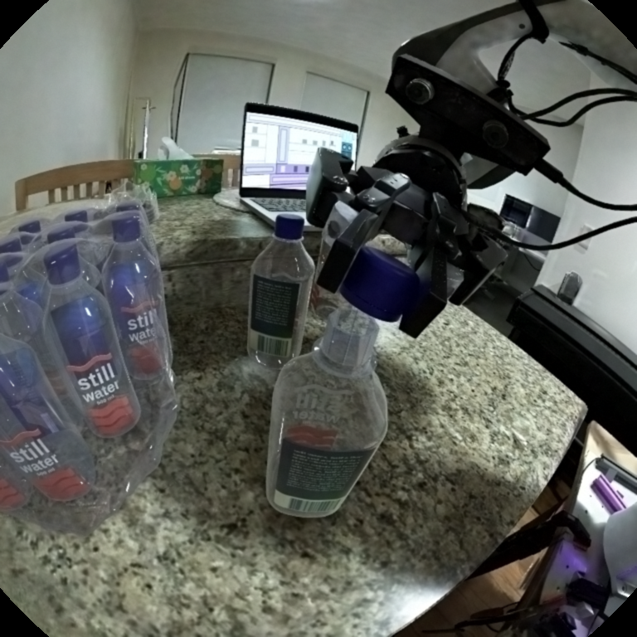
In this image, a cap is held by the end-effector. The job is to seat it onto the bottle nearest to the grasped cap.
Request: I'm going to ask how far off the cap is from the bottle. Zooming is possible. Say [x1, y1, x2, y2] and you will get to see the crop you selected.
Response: [260, 230, 400, 370]
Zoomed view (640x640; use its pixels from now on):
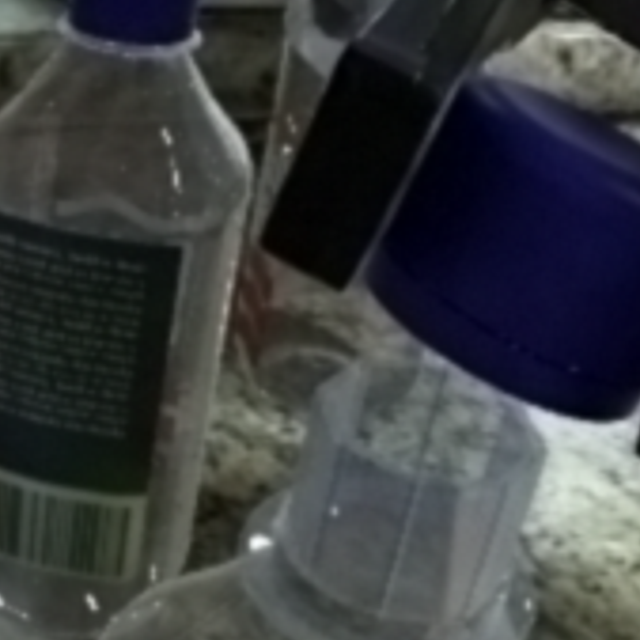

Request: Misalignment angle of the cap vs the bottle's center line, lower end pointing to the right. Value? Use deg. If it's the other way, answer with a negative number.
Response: -13

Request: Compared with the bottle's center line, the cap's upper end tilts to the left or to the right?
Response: Right

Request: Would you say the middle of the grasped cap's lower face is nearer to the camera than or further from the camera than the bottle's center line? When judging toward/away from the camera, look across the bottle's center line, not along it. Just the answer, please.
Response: Nearer

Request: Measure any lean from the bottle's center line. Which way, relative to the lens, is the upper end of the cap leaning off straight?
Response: Away from the lens

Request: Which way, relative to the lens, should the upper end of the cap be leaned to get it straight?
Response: Toward the lens
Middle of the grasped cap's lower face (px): (499, 331)
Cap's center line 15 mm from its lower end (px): (576, 193)
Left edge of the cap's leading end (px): (360, 258)
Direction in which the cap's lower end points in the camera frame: [-0.41, 0.81, 0.42]
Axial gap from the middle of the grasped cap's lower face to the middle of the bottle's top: 12.2 mm
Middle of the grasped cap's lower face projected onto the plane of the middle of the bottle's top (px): (467, 439)
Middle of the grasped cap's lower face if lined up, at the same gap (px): (461, 311)
